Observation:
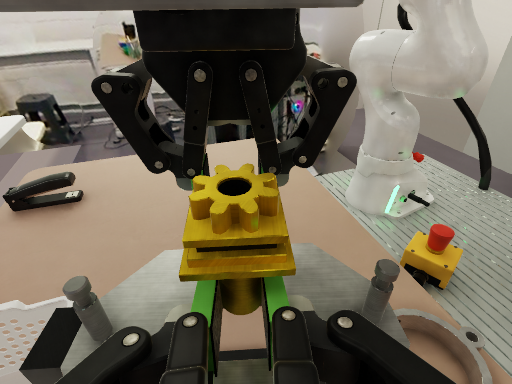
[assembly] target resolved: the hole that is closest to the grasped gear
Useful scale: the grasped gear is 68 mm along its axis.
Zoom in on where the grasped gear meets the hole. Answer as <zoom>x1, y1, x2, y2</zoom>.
<zoom>100, 94, 390, 384</zoom>
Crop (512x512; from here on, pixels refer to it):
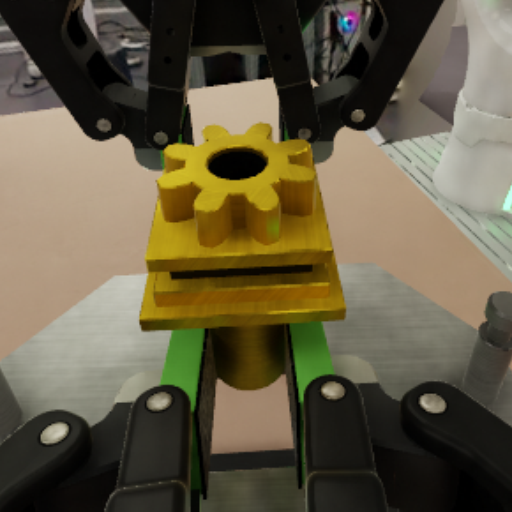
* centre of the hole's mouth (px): [245, 404]
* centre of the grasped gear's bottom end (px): [250, 355]
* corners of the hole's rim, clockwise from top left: [188, 354], [301, 347], [315, 464], [175, 474]
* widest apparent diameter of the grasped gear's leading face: 76 px
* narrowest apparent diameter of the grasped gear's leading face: 67 px
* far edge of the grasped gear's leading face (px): [247, 324]
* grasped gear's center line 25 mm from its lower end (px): [246, 298]
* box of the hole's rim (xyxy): [175, 347, 315, 474]
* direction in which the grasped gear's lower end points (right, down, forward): [0.01, 0.81, 0.58]
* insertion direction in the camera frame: [0.02, 0.84, 0.55]
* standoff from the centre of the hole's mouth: 13.3 mm
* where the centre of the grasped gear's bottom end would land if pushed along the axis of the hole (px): [252, 383]
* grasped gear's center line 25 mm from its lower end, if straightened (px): [246, 294]
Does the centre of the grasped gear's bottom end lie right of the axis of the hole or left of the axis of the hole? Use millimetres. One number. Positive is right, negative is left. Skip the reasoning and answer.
2.5
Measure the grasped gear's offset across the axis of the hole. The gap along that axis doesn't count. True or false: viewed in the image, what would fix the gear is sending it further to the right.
False
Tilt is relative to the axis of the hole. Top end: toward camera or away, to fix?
away
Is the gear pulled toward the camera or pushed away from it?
pushed
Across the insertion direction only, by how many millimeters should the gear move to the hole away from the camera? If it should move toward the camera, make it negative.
-6.5 mm
